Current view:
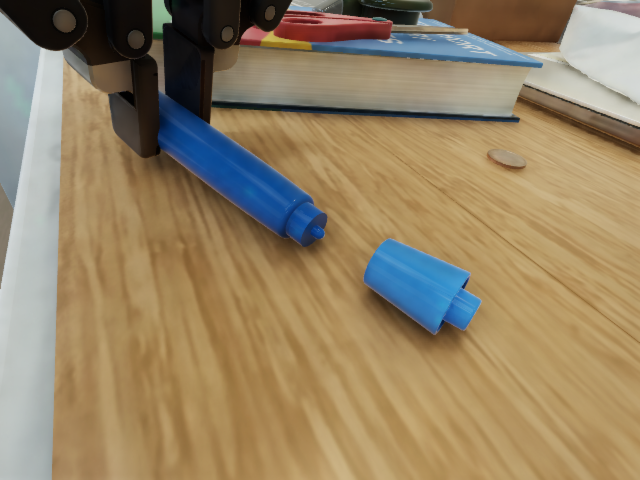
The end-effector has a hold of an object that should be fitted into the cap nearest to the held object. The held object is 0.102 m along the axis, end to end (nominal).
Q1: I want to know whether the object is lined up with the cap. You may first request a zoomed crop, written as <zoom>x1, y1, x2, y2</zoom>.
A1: <zoom>200, 130, 420, 350</zoom>
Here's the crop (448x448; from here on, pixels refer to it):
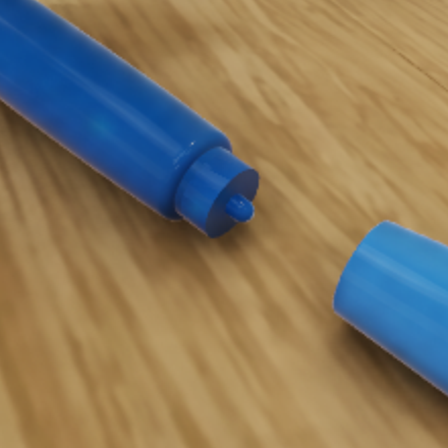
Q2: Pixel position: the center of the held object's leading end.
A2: (251, 217)
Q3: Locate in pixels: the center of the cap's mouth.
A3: (362, 267)
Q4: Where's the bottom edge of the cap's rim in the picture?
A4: (337, 308)
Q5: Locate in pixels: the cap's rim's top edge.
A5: (386, 225)
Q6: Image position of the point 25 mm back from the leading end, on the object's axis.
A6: (134, 133)
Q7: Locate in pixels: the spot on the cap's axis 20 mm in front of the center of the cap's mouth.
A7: (245, 200)
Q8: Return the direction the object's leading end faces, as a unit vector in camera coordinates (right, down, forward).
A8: [0.75, 0.55, -0.37]
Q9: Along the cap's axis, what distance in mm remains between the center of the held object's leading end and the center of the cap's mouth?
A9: 19.3 mm
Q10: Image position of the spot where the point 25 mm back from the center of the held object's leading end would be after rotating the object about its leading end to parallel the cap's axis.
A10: (131, 147)
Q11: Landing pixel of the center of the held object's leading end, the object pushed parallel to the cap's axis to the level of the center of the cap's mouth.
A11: (361, 281)
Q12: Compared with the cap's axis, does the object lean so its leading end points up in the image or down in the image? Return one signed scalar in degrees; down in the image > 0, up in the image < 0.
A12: 5
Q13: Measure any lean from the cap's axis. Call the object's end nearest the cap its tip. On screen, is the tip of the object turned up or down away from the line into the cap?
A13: down
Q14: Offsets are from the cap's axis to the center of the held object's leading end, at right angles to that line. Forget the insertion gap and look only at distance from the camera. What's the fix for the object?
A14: Move it toward the camera.
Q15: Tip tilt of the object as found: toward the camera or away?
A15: As found, the tip is tilted 3° away from the camera.
